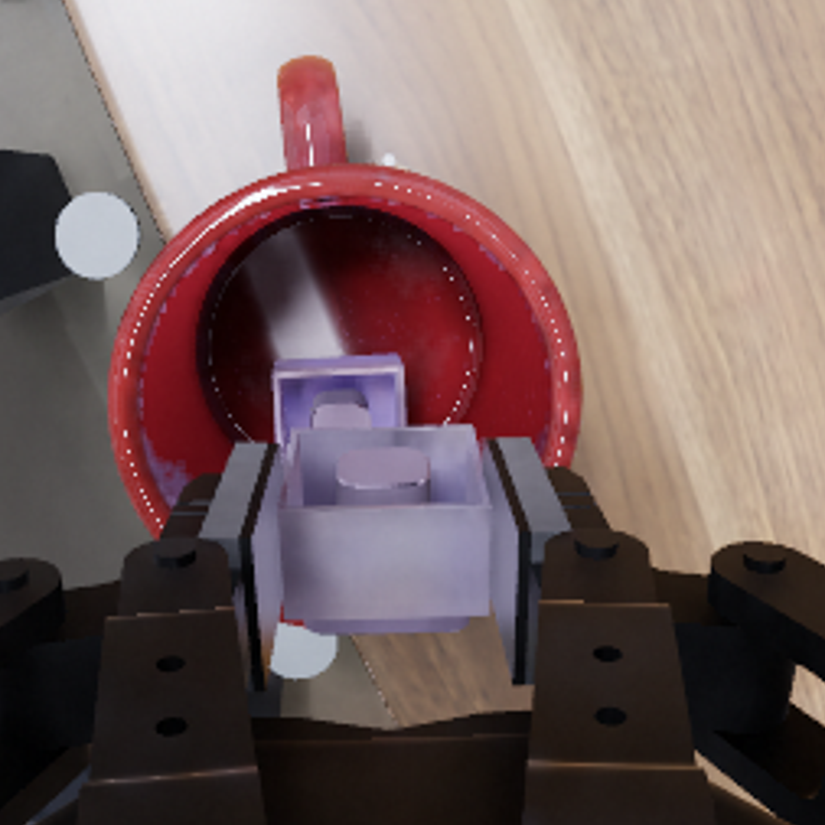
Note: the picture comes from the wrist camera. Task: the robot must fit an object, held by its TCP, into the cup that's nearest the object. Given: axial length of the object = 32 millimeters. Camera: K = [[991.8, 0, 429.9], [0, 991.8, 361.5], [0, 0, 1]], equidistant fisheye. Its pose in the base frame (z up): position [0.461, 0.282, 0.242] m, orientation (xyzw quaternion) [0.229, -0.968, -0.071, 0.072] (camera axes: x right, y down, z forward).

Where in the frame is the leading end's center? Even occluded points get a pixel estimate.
[383, 476]
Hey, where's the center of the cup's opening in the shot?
[347, 409]
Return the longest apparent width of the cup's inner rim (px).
427
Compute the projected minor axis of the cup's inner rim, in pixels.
412
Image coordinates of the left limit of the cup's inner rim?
[132, 413]
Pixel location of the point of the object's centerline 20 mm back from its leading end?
[384, 529]
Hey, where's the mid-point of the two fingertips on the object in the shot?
[384, 515]
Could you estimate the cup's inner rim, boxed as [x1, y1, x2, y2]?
[133, 193, 558, 608]
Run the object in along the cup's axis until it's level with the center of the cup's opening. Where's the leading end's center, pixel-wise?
[378, 454]
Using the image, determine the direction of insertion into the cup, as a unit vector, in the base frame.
[0.00, 0.00, -1.00]
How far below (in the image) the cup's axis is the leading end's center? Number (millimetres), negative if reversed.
+9.0
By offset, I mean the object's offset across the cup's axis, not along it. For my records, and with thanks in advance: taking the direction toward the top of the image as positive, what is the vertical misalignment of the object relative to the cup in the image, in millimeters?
-9.0 mm
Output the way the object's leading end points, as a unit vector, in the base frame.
[0.02, -0.16, -0.99]
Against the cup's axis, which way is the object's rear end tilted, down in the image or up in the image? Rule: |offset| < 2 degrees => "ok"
down
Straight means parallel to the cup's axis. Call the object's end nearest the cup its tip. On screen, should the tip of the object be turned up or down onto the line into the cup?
down
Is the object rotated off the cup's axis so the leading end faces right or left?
right
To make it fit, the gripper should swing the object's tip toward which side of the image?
Left
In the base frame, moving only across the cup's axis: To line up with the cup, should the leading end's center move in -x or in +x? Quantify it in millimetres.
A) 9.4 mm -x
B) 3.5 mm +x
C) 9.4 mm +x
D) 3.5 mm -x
C
